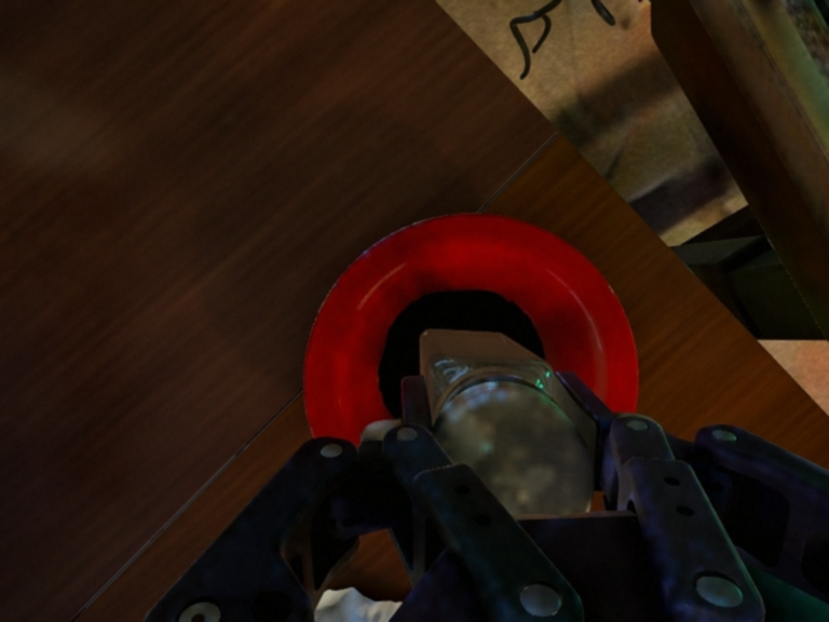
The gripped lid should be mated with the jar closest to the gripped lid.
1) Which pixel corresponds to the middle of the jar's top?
(505, 449)

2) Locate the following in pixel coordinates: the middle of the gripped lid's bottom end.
(505, 463)

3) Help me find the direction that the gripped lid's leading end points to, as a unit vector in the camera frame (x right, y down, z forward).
[-0.03, 0.03, 1.00]

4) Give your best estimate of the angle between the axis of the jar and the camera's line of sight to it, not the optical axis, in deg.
21.5°

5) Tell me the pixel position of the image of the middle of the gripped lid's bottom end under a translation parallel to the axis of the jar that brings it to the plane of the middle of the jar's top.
(504, 461)

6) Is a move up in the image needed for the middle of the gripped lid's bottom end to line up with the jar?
yes

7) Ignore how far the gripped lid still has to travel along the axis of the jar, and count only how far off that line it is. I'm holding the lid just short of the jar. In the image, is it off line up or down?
down

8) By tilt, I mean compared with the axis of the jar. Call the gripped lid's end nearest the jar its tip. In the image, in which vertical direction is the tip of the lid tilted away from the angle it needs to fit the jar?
Down

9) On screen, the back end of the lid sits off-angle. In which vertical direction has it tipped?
Up
